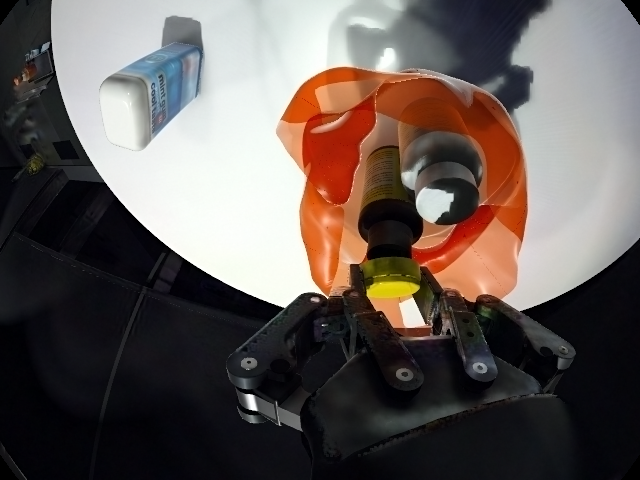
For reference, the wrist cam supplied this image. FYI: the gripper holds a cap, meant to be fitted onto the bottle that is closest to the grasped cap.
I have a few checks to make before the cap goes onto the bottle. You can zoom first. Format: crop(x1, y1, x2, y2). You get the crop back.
crop(330, 200, 430, 300)
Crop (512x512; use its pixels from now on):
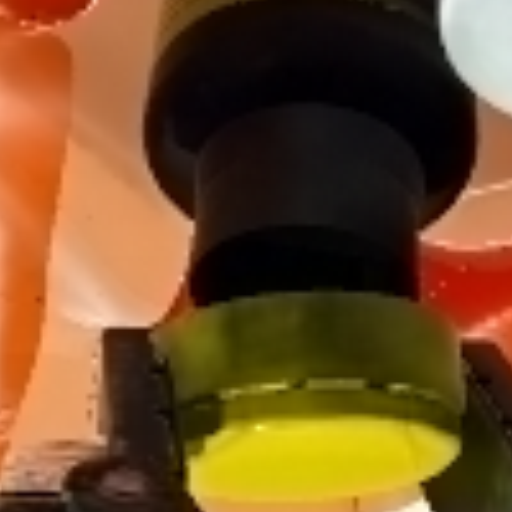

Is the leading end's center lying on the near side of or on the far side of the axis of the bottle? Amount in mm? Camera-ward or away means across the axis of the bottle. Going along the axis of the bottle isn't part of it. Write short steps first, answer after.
Leading end at (300, 350), bottle at (304, 295)
Gap along the axis ≈ 13.5 mm
Pushed straight on, it lands at (305, 261)
Its miss has a component of 34.0 px to the near side
Scale that way ≈ 4.35 px/mm
Offset = 34.0 / 4.35 = 7.8 mm
=> 7.8 mm to the near side

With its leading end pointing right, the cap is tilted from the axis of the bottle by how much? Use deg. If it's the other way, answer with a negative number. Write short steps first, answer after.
Leading end at (300, 350)
10 mm back along its center line: (303, 427)
If it were straight, that would be at (295, 420)
The difference has a component of 8.6 px right
At about 8.2 px/mm, that's 8.6 / 8.2 = 1.0 mm
Its back end leans asin(1.0 / 10) = 6° that way, so its leading end points left
=> -6

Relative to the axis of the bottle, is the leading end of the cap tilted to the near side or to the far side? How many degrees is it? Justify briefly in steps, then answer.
Leading end at (300, 350)
10 mm back along its center line: (303, 427)
If it were straight, that would be at (295, 420)
The difference has a component of 8.8 px to the far side
At about 3.99 px/mm, that's 8.8 / 3.99 = 2.2 mm
Its back end leans asin(2.2 / 10) = 13° that way, so its leading end points to the near side
=> 13 degrees to the near side

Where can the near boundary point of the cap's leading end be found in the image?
(307, 291)

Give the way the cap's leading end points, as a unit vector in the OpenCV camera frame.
[0.05, -0.90, 0.43]

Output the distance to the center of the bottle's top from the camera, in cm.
18.4 cm

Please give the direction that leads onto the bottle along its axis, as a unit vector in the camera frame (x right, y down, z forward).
[0.19, -0.79, 0.59]
